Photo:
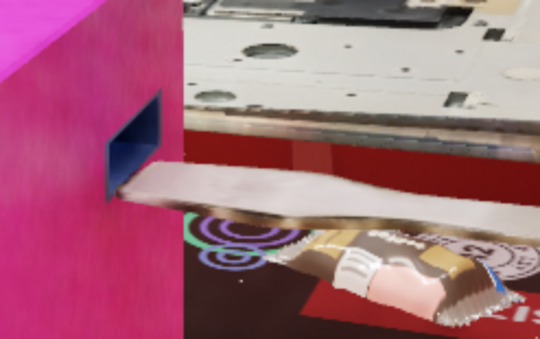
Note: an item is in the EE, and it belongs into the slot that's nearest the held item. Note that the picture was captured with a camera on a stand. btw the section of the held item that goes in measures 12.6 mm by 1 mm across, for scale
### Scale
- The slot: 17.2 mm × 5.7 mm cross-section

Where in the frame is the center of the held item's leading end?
(127, 179)
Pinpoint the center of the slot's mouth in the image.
(134, 143)
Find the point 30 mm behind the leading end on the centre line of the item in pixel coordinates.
(447, 215)
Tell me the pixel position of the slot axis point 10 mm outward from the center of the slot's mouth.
(230, 152)
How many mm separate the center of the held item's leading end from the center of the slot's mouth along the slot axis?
2.5 mm
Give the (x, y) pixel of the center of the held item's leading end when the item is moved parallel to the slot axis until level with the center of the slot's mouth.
(102, 176)
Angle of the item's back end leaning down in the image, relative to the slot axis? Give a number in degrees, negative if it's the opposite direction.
1
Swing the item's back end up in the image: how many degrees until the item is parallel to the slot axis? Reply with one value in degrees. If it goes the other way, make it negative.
1
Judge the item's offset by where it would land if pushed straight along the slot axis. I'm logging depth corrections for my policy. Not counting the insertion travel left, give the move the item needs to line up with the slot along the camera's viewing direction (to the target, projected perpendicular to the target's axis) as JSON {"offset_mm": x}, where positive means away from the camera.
{"offset_mm": 10.1}
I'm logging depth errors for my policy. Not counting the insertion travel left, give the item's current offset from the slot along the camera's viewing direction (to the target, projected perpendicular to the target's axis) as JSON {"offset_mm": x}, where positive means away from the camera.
{"offset_mm": -10.1}
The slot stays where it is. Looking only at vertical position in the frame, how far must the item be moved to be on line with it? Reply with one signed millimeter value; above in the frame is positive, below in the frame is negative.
+3.6 mm
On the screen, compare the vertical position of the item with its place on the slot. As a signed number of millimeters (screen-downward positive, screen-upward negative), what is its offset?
+3.6 mm
